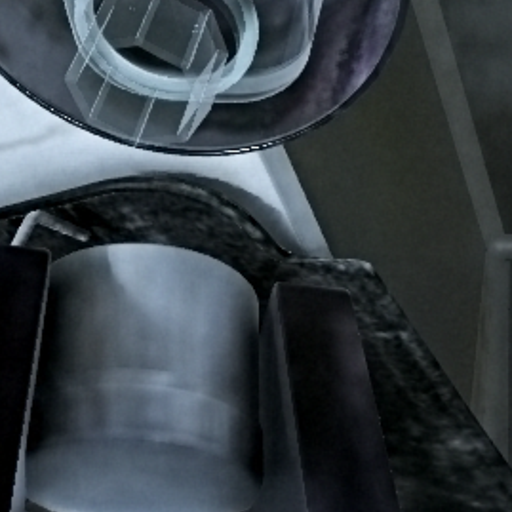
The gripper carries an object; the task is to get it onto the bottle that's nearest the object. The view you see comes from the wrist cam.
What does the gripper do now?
Tilt the object's tail end 14° left, pivoting on its leading end. Shift the object 8.9 mm left. Then push it straight on.
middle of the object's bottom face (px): (144,303)
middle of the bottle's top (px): (135,94)
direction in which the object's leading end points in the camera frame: [0.07, -0.78, 0.63]

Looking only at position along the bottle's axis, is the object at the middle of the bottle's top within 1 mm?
no
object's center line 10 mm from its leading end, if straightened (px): (115,387)
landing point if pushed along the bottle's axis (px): (203,124)
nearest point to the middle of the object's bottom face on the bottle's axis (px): (63,268)
